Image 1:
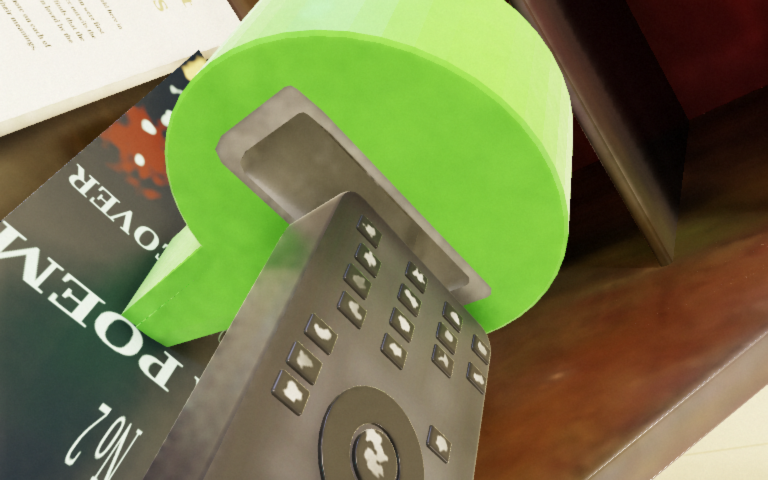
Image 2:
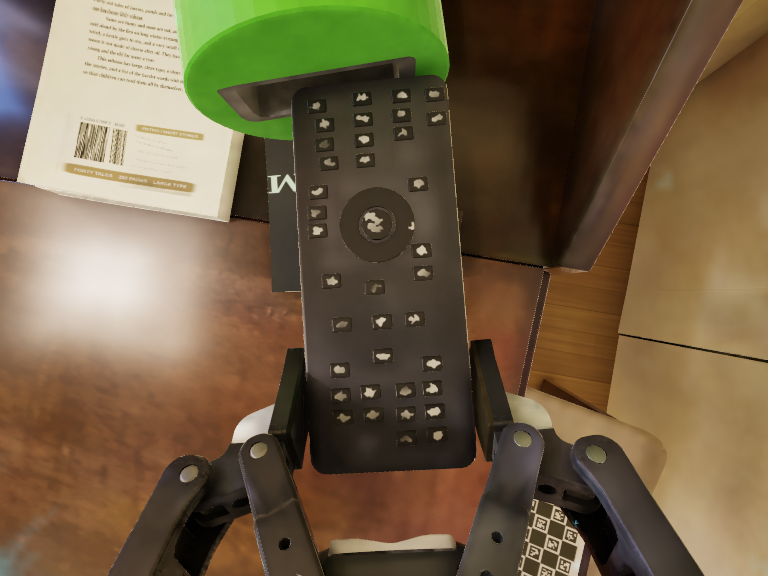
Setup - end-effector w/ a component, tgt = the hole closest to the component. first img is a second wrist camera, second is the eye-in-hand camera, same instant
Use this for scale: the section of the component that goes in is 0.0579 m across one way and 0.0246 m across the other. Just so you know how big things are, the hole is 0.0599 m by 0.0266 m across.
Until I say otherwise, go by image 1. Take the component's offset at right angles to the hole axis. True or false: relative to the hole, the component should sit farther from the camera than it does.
False
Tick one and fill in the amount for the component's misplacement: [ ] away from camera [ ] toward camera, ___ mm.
Away from camera, 12.6 mm
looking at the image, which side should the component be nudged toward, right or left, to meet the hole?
left
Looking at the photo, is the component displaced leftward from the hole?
No
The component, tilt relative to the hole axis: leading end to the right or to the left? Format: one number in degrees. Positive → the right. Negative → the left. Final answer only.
1
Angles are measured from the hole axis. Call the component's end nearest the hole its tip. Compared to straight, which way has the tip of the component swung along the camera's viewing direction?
Away from the camera
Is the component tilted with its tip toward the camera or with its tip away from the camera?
It's tilted 5° with its tip away from the camera.
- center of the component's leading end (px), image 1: (393,280)
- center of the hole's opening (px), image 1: (356,223)
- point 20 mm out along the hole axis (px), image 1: (332,285)
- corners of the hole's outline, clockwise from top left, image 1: (231,161), (305,108), (474,282), (395,311)
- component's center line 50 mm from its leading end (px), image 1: (336,453)
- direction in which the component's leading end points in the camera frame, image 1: [0.23, -0.63, 0.74]
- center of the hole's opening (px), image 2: (322,93)
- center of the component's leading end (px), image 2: (369,95)
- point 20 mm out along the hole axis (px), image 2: (329,143)
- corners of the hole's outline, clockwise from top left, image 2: (233,89), (398,62), (399,96), (258,118)
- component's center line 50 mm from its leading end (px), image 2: (378,220)
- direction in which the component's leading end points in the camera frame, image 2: [-0.07, -0.99, 0.07]
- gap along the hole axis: 2.4 mm
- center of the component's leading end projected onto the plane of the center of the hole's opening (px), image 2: (369,88)
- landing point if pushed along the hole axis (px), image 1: (395,273)
